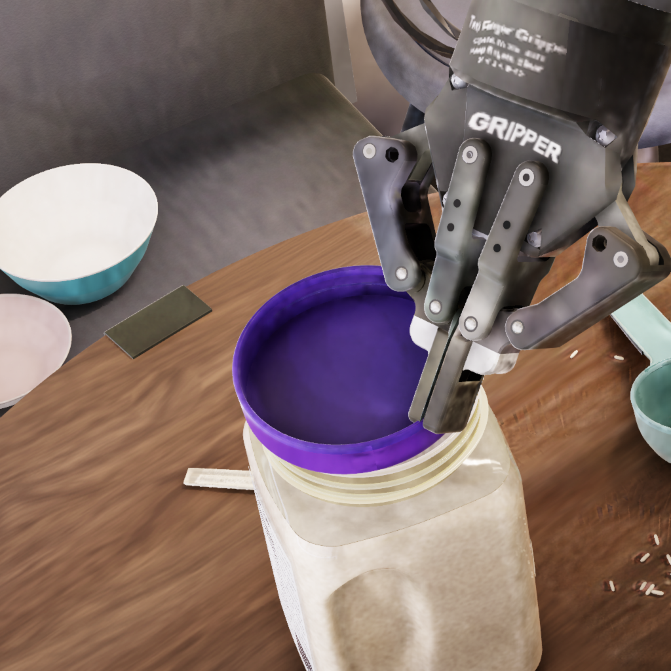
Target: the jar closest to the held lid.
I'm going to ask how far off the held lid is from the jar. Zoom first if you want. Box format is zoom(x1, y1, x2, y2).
zoom(250, 220, 660, 630)
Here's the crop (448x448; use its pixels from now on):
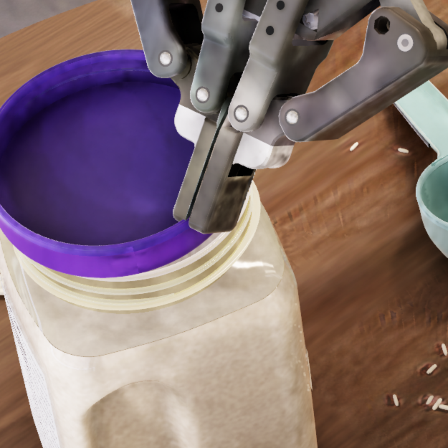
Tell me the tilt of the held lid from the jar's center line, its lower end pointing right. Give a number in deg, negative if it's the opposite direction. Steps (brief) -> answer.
Lower end at (117, 177)
10 mm back along its center line: (112, 158)
If it were straight, that would be at (113, 157)
The difference has a component of 1.0 px left
At about 2.84 px/mm, that's 1.0 / 2.84 = 0.4 mm
Its top leans asin(0.4 / 10) = 2° that way, so its lower end points right
Final answer: 2
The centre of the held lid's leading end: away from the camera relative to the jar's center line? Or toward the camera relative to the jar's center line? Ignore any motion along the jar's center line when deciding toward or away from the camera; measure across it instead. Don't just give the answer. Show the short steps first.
Lower end at (117, 177), jar at (129, 187)
Gap along the axis ≈ 13.8 mm
Pushed straight on, it lands at (121, 204)
Its miss has a component of 15.2 px toward the camera
Scale that way ≈ 1.95 px/mm
Offset = 15.2 / 1.95 = 7.8 mm
Final answer: toward
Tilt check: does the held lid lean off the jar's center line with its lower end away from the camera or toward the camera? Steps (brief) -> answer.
Lower end at (117, 177)
10 mm back along its center line: (112, 158)
If it were straight, that would be at (113, 157)
The difference has a component of 1.3 px toward the camera
At about 1.96 px/mm, that's 1.3 / 1.96 = 0.7 mm
Its top leans asin(0.7 / 10) = 4° that way, so its lower end points away from the camera
Final answer: away
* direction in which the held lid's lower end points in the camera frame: [0.16, 0.67, 0.72]
